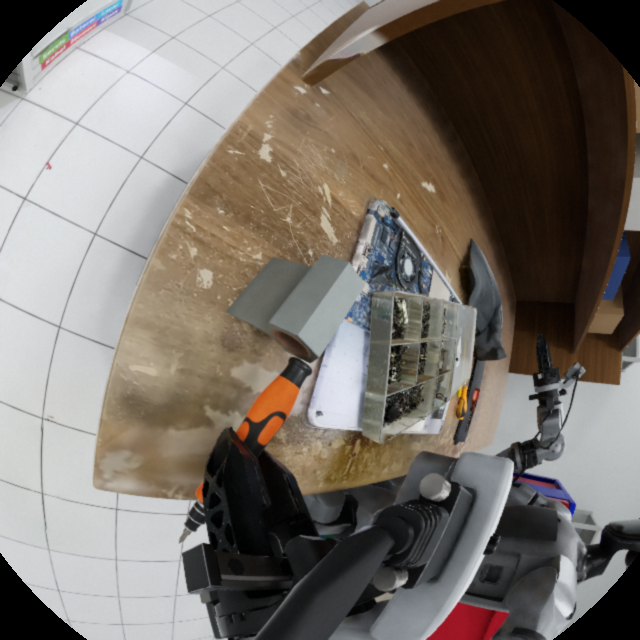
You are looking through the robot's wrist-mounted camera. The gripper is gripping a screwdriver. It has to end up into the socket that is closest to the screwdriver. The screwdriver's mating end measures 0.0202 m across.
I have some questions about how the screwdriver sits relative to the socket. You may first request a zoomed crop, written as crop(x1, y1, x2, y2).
crop(200, 310, 390, 500)
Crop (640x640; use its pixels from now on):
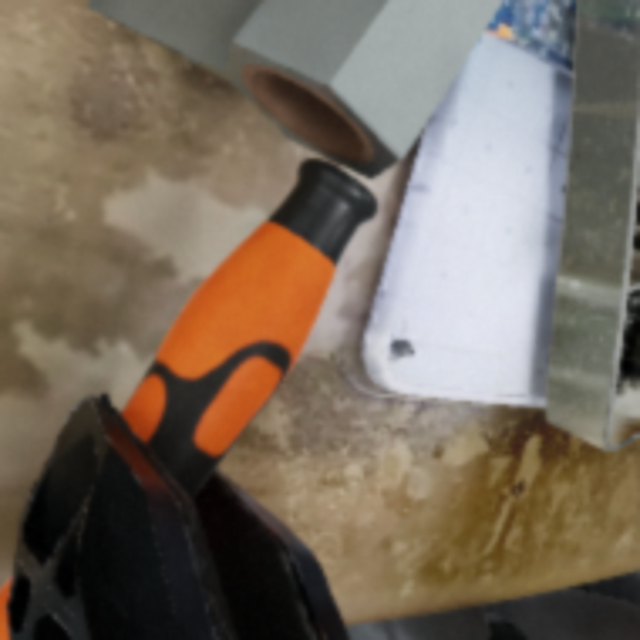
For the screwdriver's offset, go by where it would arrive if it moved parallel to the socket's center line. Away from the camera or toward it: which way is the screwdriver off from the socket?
away
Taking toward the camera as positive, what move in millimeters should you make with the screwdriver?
10.2 mm
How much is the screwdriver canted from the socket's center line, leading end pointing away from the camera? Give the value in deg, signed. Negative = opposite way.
-1
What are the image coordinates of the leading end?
[345, 178]
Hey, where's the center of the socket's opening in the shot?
[306, 115]
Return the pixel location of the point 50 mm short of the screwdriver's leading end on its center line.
[181, 421]
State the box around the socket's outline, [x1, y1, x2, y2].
[249, 70, 365, 157]
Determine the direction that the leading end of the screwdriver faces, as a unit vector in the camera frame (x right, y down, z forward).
[0.52, -0.75, 0.40]
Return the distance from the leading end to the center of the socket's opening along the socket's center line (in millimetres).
2.3 mm
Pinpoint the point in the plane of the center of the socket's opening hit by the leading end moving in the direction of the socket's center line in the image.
[352, 167]
